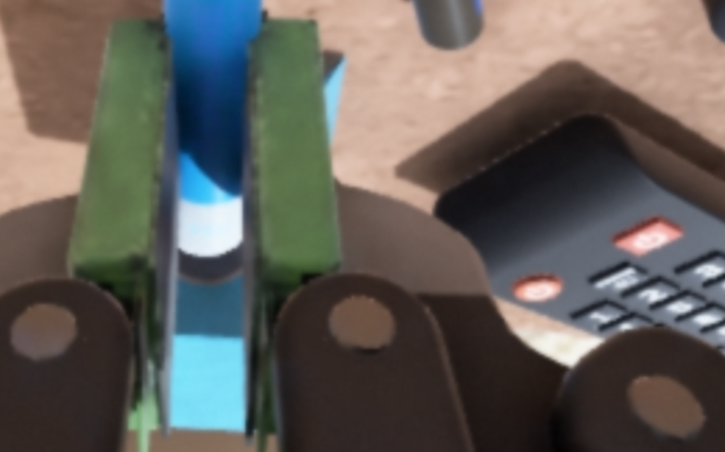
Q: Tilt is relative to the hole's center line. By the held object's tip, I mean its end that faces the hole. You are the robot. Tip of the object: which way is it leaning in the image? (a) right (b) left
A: b

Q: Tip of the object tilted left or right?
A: Left

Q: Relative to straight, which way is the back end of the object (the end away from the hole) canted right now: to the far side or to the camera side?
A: Far side

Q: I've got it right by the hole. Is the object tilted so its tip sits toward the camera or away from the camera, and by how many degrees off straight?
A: Tip toward the camera, 13.8°

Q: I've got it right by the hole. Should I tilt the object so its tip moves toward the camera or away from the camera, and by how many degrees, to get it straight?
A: Tip away from the camera, 13.8°

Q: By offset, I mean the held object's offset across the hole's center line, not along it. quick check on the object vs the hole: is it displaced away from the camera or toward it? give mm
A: toward the camera, 9.1 mm

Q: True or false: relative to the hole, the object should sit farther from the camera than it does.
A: True
